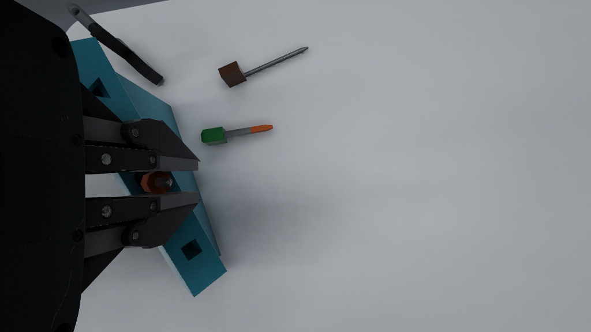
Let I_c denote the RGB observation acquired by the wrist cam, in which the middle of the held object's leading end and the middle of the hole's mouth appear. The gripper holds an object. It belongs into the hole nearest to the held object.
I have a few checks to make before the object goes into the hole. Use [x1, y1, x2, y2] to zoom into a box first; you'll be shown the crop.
[110, 130, 210, 230]
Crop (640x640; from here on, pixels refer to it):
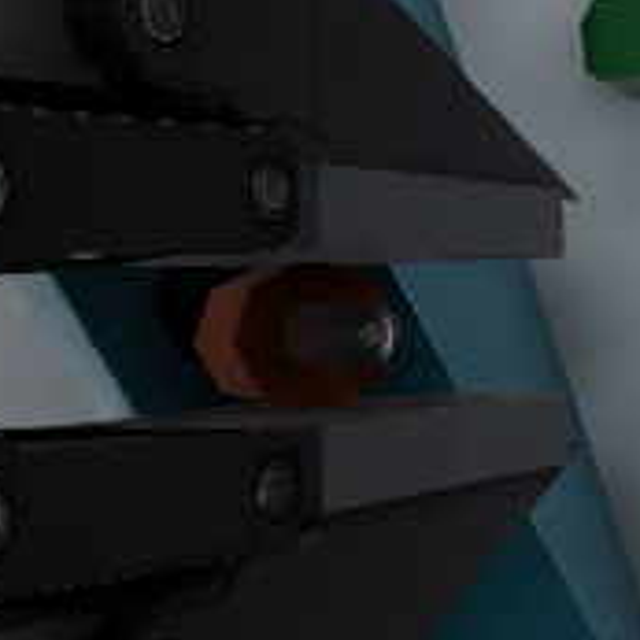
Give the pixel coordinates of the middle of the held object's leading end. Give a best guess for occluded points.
(272, 335)
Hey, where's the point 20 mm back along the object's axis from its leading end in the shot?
(322, 334)
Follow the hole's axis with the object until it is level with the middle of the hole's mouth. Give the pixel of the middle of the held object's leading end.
(269, 335)
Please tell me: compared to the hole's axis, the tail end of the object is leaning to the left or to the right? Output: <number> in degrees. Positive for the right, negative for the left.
0
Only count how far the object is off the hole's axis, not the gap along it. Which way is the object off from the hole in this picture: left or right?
right
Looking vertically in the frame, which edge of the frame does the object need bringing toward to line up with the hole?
The top edge
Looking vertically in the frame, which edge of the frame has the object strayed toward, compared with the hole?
The bottom edge
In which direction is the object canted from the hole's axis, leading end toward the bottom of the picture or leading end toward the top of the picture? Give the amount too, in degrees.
0 deg
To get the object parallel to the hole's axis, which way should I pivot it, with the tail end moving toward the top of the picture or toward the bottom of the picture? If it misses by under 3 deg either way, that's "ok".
ok
